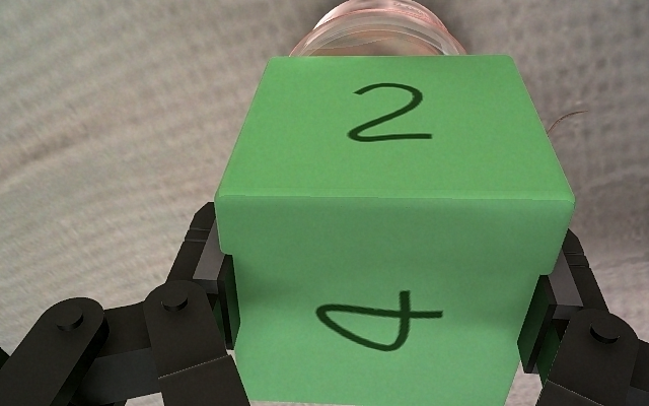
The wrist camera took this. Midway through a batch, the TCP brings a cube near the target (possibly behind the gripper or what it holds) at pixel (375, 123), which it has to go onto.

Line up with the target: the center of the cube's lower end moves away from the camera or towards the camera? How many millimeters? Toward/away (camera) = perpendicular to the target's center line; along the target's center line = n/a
Away, 10.7 mm

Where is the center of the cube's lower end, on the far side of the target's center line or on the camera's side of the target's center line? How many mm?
Camera's side, 10.7 mm

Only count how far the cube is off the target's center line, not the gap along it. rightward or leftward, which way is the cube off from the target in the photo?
rightward

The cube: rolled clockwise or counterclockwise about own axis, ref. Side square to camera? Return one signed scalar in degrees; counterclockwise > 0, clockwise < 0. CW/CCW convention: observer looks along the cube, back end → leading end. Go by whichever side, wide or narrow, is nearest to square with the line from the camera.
-3

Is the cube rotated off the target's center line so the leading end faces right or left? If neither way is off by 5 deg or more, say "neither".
neither

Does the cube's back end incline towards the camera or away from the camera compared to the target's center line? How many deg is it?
Towards, 1 deg

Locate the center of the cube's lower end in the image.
(379, 158)

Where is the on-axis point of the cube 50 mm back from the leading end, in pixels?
(378, 264)

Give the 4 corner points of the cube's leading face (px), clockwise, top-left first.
(266, 44), (513, 54), (470, 249), (277, 237)

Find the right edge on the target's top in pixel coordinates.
(480, 125)

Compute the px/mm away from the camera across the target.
2.2

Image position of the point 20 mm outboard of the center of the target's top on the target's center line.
(374, 150)

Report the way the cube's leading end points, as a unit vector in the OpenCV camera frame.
[0.08, -0.61, 0.79]

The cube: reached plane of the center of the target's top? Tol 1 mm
No

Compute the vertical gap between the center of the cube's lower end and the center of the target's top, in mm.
40.6 mm

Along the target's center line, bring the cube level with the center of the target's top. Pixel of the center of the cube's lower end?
(381, 98)

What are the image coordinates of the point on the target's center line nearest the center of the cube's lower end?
(373, 184)
